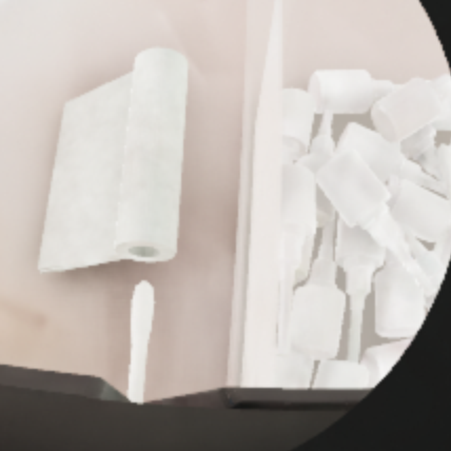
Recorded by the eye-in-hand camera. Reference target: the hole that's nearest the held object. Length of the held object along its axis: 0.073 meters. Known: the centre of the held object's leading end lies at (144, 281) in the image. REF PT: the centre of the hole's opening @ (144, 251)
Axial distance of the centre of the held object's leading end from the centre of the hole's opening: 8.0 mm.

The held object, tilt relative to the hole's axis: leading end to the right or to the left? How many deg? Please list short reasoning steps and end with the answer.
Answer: Leading end at (144, 281)
20 mm back along its center line: (136, 381)
If it were straight, that would be at (136, 381)
The difference has a component of 0.6 px to the right
At about 5.43 px/mm, that's 0.6 / 5.43 = 0.1 mm
Its rear end leans asin(0.1 / 20) = 0° that way
=> 0°
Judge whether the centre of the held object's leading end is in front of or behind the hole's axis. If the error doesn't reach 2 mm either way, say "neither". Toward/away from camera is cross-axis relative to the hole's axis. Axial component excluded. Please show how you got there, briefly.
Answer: Leading end at (144, 281), hole at (144, 251)
Gap along the axis ≈ 8.0 mm
Pushed straight in, it lands at (148, 244)
Its miss has a component of 8.0 px toward the viewer
Scale that way ≈ 1.65 px/mm
Offset = 8.0 / 1.65 = 4.8 mm
=> In front
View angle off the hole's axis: 71°
